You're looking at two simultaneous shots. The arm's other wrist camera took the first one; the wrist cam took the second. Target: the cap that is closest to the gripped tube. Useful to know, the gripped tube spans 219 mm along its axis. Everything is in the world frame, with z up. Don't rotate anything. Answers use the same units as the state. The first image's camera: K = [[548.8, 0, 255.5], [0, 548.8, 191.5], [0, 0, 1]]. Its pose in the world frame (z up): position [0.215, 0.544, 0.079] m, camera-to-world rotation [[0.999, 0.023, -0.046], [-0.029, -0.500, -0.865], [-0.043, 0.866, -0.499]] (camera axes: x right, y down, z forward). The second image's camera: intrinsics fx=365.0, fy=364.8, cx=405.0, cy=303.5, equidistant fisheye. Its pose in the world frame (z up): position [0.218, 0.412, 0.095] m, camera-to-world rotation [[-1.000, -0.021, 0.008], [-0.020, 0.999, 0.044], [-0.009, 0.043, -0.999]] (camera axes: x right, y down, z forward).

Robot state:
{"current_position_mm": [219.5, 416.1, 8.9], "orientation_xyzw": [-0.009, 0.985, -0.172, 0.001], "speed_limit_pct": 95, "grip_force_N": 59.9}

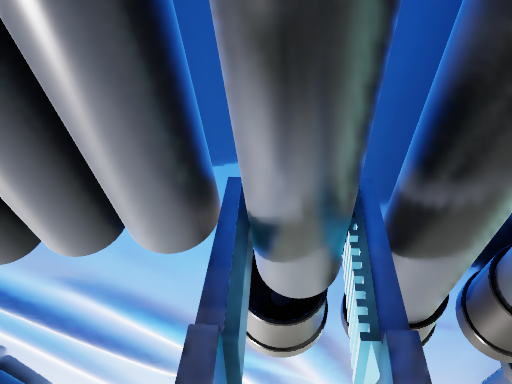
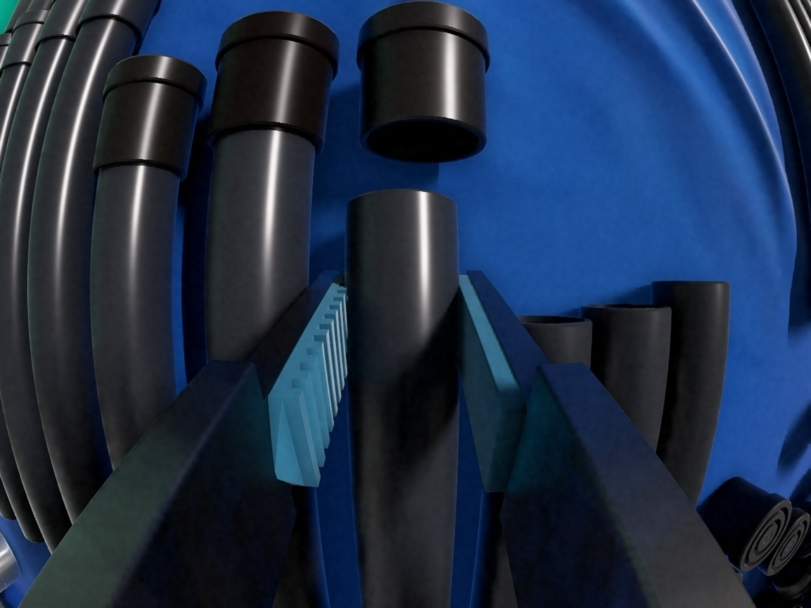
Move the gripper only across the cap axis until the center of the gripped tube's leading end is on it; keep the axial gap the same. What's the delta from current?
[-4.6, 0.0, 1.7]
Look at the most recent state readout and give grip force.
59.9 N
